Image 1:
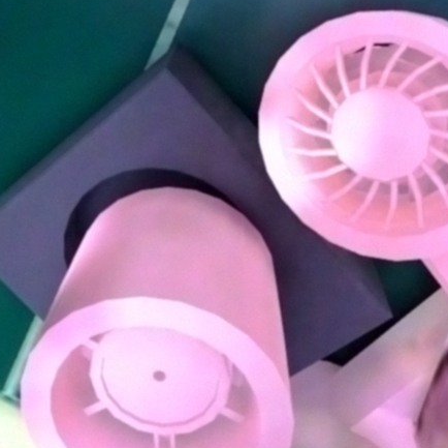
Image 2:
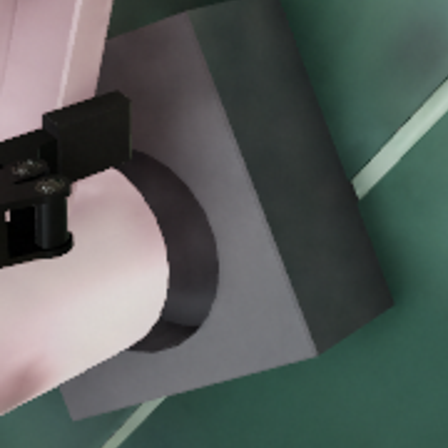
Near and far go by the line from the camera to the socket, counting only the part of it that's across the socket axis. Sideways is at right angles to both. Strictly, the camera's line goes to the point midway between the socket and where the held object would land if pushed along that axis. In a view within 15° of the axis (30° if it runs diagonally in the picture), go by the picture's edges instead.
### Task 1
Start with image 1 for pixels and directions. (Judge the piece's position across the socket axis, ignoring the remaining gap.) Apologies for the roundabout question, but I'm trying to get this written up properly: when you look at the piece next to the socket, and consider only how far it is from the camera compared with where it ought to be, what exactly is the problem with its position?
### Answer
It's too close to the camera
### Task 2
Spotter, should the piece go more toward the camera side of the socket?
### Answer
No
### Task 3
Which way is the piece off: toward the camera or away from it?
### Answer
Toward the camera, 1.2 mm.
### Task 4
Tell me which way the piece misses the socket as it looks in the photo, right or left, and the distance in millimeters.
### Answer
Right, 6.0 millimeters
